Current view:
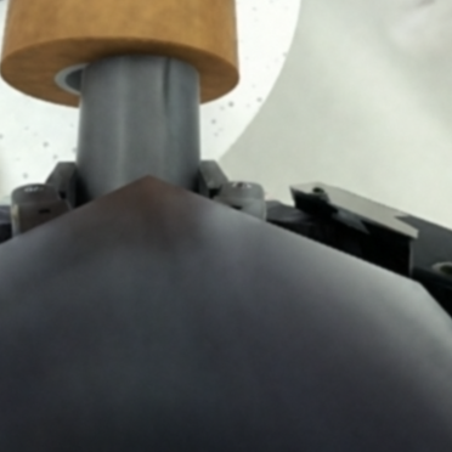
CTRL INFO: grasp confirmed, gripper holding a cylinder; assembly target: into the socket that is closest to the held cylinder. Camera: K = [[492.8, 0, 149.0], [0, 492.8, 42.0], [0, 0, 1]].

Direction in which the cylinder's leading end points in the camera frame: [0.01, -0.92, 0.38]
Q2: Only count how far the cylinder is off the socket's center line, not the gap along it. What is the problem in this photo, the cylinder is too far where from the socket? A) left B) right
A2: B
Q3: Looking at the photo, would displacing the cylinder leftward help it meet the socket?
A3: Yes
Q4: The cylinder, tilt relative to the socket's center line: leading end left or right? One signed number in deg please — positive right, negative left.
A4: 0
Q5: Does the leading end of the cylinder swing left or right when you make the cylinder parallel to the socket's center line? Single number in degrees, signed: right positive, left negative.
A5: 0
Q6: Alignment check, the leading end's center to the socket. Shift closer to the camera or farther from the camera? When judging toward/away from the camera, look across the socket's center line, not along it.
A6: Farther
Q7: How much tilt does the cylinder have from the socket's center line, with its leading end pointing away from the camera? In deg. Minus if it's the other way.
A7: 0
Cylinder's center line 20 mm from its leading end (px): (139, 127)
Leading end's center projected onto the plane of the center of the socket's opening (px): (140, 70)
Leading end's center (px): (140, 74)
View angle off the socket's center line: 73°
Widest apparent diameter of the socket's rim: 110 px
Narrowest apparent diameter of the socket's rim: 33 px
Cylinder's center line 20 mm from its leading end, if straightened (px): (139, 127)
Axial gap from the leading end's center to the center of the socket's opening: 1 mm
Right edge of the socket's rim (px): (175, 85)
